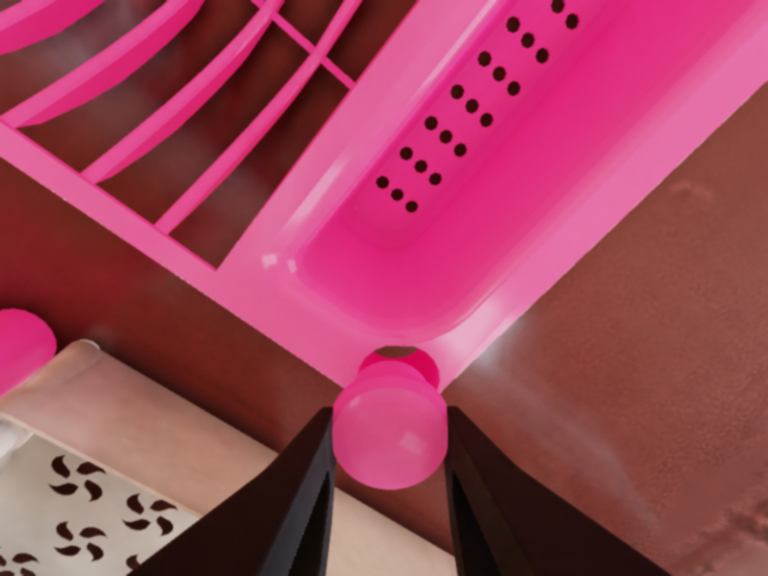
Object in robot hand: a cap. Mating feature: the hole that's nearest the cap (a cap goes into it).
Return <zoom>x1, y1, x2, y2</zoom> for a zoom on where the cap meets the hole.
<zoom>250, 300, 460, 510</zoom>
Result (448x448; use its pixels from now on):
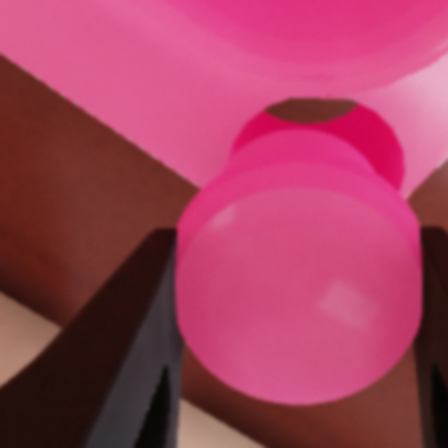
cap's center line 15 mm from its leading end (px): (298, 273)
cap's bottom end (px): (297, 208)

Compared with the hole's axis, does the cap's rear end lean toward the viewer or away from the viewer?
toward
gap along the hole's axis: 8.7 mm
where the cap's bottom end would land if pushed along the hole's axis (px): (296, 169)
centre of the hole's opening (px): (316, 169)
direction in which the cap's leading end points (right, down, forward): [0.01, -0.27, 0.96]

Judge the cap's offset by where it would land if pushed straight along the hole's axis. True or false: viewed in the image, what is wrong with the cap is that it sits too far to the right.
False
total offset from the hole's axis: 2.8 mm
